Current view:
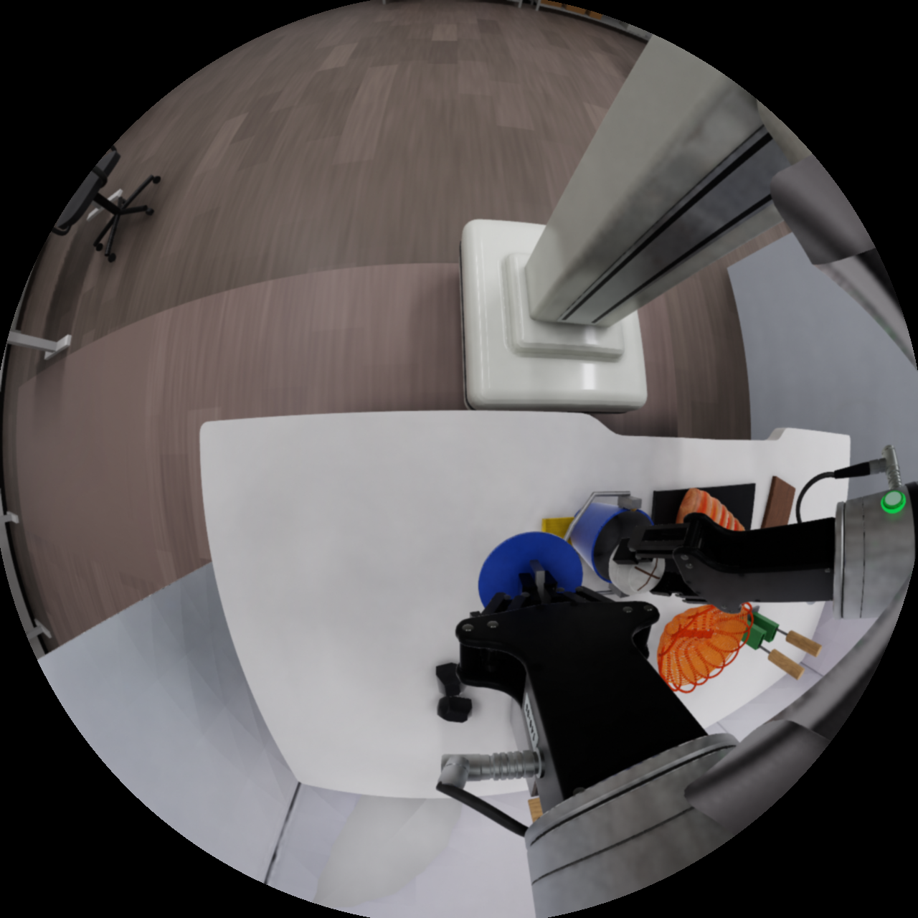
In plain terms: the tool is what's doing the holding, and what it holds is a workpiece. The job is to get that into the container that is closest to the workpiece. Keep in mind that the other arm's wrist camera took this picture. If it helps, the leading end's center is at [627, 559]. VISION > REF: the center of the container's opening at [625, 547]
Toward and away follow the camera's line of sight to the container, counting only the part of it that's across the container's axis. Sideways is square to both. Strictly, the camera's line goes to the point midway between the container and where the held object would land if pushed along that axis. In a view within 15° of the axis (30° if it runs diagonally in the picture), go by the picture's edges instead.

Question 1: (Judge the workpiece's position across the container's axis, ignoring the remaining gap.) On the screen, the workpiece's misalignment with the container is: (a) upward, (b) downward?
(b) downward
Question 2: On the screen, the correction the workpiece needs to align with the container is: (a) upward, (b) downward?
(a) upward
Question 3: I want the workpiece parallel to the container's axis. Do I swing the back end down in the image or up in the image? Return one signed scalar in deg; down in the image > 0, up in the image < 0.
-1
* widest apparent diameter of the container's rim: 75 px
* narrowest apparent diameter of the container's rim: 56 px
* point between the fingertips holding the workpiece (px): [641, 568]
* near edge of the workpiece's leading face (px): [612, 550]
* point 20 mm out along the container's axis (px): [638, 554]
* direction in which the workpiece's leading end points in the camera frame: [-0.06, -0.07, 1.00]
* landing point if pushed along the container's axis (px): [621, 555]
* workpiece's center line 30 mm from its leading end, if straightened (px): [648, 572]
